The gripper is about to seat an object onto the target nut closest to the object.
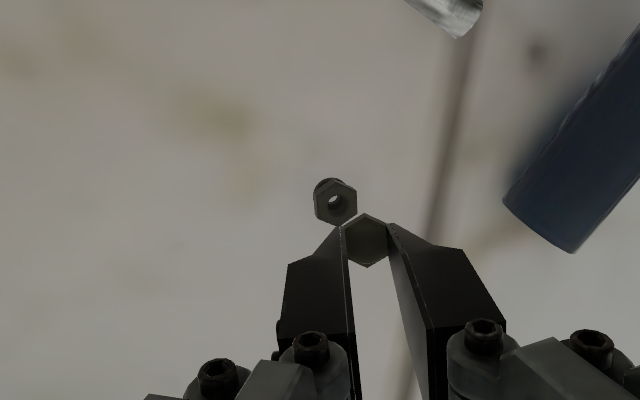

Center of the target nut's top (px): (337, 205)
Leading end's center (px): (365, 237)
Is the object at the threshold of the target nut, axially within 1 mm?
No
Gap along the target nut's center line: 30 mm
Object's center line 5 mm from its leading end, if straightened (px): (370, 243)
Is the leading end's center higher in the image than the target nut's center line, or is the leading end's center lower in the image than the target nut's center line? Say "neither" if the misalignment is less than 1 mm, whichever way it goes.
neither
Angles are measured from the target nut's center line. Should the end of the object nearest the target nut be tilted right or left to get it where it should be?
left
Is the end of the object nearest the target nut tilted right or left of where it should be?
right
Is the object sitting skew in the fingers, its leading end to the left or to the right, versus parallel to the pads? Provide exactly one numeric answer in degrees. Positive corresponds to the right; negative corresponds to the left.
0
